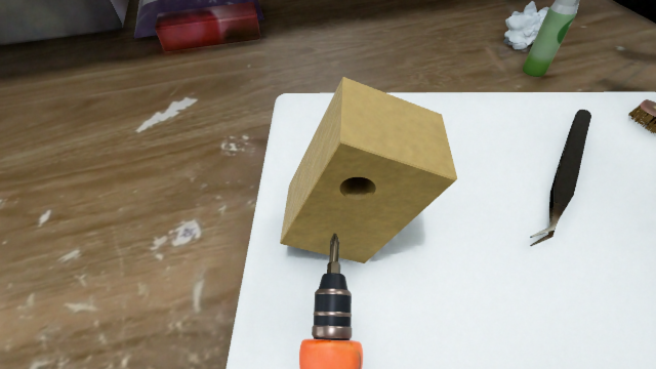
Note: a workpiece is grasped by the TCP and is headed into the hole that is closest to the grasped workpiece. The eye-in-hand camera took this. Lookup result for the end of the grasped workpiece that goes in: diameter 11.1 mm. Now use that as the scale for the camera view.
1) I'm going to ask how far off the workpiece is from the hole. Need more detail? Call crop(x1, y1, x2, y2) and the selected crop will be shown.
crop(250, 119, 500, 369)
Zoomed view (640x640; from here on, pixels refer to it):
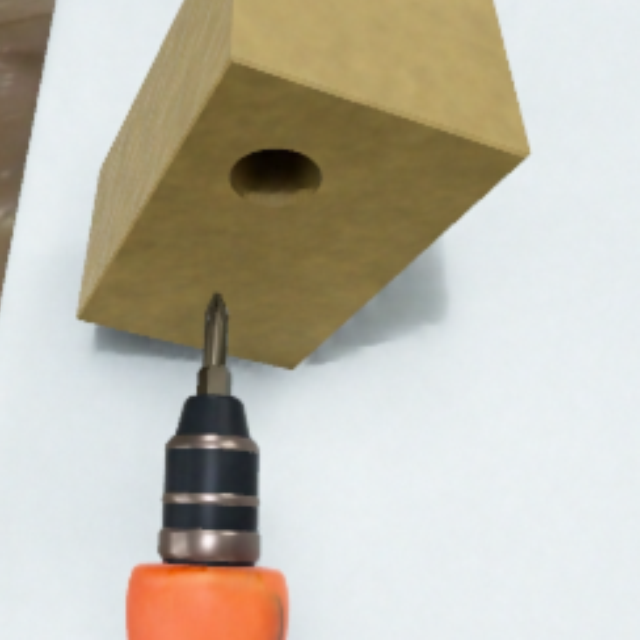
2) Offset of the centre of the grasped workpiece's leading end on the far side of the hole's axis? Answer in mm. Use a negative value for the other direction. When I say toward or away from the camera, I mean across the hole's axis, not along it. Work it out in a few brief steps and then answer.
Leading end at (217, 293), hole at (275, 178)
Gap along the axis ≈ 13.2 mm
Pushed straight in, it lands at (221, 208)
Its miss has a component of 31.0 px further from the camera
Scale that way ≈ 4.65 px/mm
Offset = 31.0 / 4.65 = 6.7 mm
So: 6.7
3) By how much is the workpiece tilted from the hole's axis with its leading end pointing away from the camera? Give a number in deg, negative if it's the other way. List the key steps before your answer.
If it were straight, the workpiece would be seen about 59° from end-on
It's seen about 76° from end-on
Its tail end leans 76 - 59 = 17° further from the camera, so its leading end points nearer to the camera
So: -17
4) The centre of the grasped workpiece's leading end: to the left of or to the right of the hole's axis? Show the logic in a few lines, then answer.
Leading end at (217, 293), hole at (275, 178)
Gap along the axis ≈ 13.2 mm
Pushed straight in, it lands at (221, 208)
Its miss has a component of 53.4 px to the left
Scale that way ≈ 7.63 px/mm
Offset = 53.4 / 7.63 = 7.0 mm
So: Left
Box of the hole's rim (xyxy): [229, 148, 321, 206]
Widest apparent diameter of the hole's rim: 92 px
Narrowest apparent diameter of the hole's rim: 57 px
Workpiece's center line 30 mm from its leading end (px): (208, 555)
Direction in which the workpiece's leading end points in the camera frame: [0.04, -0.92, 0.38]
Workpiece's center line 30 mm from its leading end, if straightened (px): (206, 543)
